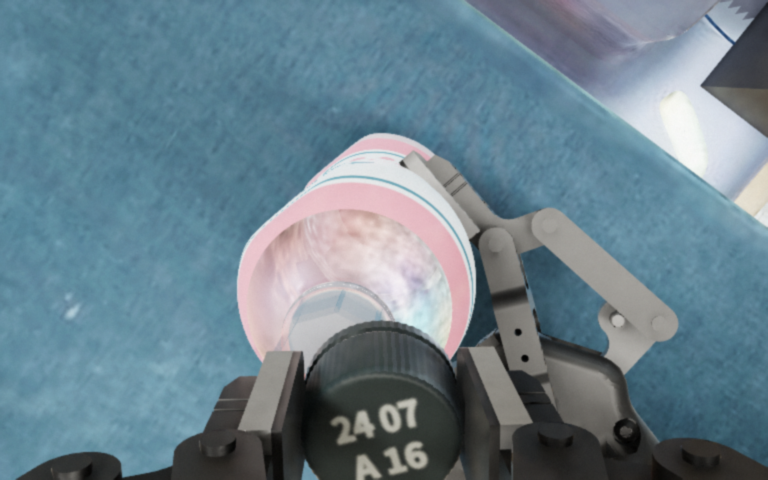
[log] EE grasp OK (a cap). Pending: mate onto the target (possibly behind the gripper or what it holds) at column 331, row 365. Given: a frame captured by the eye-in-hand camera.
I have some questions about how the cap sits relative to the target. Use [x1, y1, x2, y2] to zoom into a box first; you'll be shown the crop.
[160, 100, 540, 480]
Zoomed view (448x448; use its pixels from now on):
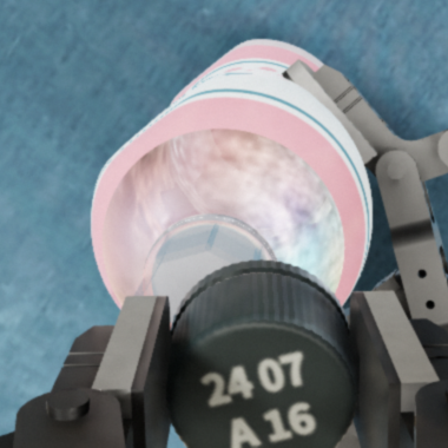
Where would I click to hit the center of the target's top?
(201, 312)
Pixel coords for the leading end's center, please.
(259, 339)
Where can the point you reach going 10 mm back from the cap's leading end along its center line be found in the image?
(261, 371)
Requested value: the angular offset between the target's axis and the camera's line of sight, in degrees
22
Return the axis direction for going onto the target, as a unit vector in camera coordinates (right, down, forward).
[0.05, -0.21, 0.98]
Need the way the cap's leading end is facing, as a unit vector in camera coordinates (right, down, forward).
[-0.03, -0.35, 0.94]
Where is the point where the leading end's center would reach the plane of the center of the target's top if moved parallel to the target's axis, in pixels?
(261, 329)
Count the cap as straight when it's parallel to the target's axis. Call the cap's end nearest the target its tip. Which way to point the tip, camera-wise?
Away from the camera.
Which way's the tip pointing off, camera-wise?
Toward the camera.
